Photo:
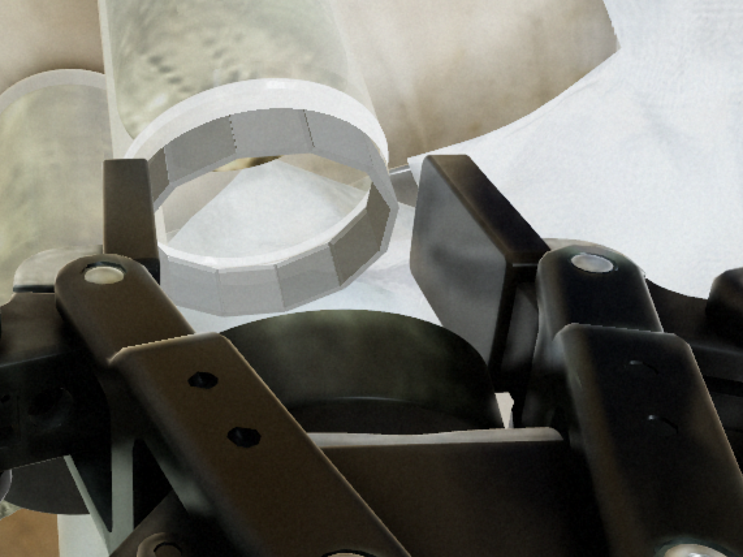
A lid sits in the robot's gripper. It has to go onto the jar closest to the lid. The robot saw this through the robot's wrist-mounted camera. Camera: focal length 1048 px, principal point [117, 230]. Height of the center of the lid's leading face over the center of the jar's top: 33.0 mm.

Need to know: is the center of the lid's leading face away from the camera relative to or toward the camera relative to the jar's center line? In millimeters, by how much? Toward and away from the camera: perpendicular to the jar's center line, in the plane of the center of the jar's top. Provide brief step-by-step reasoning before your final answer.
Leading end at [309, 409], jar at [263, 241]
Gap along the axis ≈ 33.0 mm
Pushed straight on, it lands at [267, 233]
Its miss has a component of 6.6 px toward the camera
Scale that way ≈ 3.72 px/mm
Offset = 6.6 / 3.72 = 1.8 mm
Answer: toward, 1.8 mm

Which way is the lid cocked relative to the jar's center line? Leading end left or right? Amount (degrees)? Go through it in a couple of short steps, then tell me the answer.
Leading end at [309, 409]
10 mm back along its center line: [320, 473]
If it were straight, that would be at [324, 473]
The difference has a component of 4.6 px left
At about 7.34 px/mm, that's 4.6 / 7.34 = 0.6 mm
Its back end leans asin(0.6 / 10) = 3° that way, so its leading end points right
Answer: right, 3°

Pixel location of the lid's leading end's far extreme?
[326, 485]

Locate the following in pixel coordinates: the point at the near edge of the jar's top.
[242, 153]

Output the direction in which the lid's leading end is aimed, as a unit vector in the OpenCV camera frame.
[-0.03, -0.77, 0.64]

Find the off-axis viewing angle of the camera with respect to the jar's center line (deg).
53°

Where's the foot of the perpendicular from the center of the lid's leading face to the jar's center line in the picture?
[304, 416]
